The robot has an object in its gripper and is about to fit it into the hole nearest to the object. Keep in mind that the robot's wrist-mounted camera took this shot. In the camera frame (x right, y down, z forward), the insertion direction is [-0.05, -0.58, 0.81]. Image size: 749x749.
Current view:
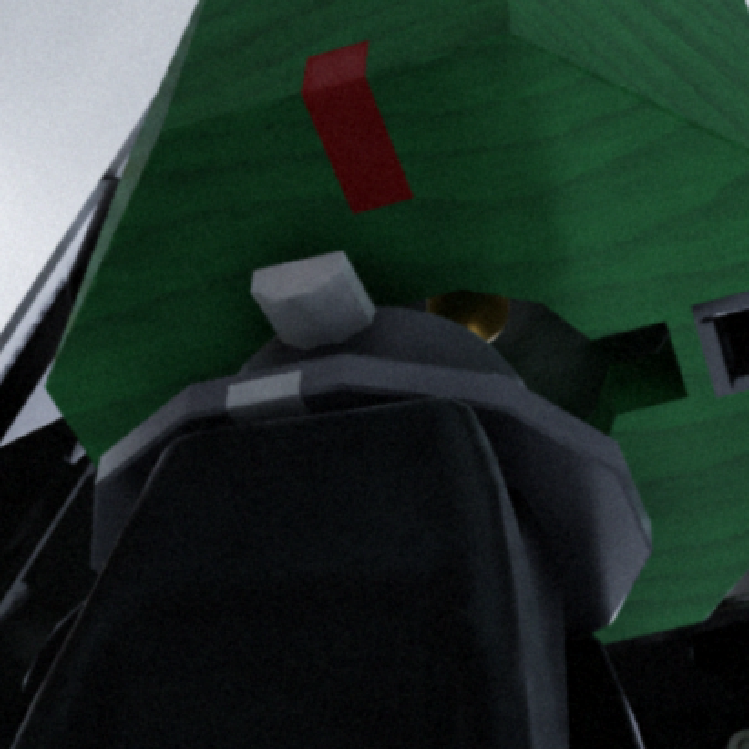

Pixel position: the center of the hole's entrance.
(471, 412)
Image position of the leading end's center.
(383, 391)
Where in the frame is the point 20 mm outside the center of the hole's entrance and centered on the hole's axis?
(472, 583)
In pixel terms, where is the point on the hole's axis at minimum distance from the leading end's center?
(471, 449)
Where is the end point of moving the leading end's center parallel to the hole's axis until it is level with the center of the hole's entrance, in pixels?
(385, 355)
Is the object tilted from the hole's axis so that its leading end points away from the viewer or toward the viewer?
Toward
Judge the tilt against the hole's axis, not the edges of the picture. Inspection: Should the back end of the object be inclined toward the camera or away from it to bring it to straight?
The back end should be inclined 12° toward the camera.
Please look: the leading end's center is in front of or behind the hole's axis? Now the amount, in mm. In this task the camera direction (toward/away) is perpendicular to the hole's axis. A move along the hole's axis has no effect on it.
In front, 6.0 mm
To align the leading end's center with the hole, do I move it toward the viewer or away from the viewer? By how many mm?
Away, 6.0 mm
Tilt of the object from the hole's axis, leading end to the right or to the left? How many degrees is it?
0°
